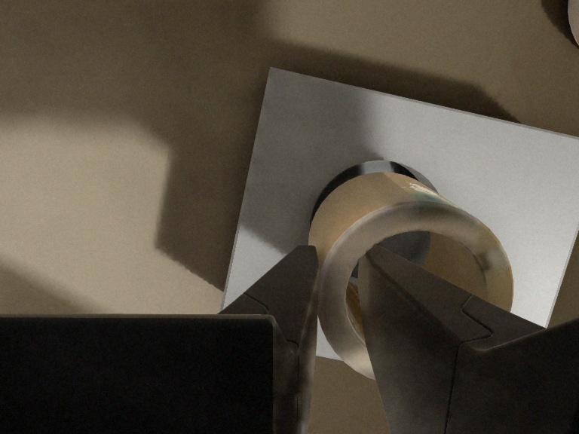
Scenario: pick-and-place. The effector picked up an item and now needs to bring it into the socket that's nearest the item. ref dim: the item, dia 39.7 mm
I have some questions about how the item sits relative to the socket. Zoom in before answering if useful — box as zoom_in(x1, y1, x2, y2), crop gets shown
zoom_in(230, 110, 510, 390)
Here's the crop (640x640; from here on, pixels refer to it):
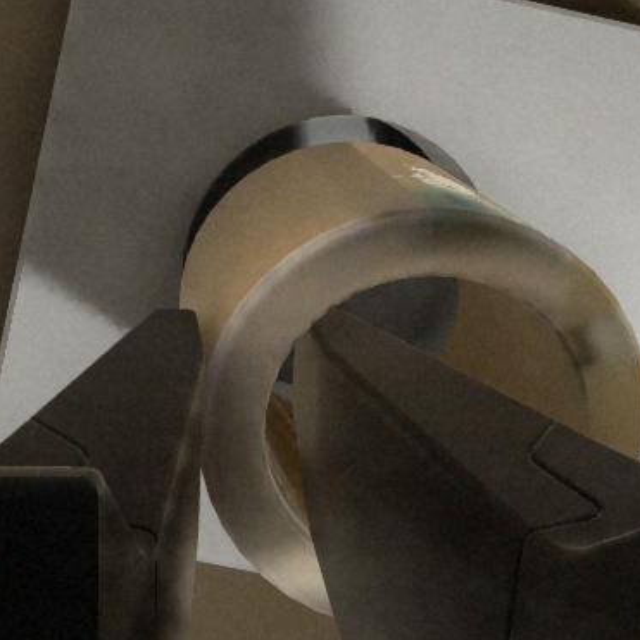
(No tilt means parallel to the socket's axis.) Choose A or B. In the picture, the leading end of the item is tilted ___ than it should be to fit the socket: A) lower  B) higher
B
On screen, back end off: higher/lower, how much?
Lower, 3°
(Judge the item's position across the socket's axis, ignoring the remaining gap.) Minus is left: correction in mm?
1.7 mm
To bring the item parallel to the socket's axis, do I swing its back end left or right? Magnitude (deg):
Right, 1°
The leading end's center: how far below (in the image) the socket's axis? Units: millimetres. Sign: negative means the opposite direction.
1.5
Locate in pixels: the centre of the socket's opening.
(339, 273)
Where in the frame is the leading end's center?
(343, 304)
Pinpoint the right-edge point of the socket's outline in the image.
(497, 272)
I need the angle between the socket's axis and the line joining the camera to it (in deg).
16°
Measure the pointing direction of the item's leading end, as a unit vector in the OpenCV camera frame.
[0.00, -0.23, 0.97]
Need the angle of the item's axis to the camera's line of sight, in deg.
19°
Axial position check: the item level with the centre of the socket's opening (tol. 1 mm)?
No
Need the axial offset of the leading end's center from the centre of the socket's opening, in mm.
11.5 mm
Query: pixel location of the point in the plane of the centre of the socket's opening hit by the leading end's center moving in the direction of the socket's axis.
(326, 284)
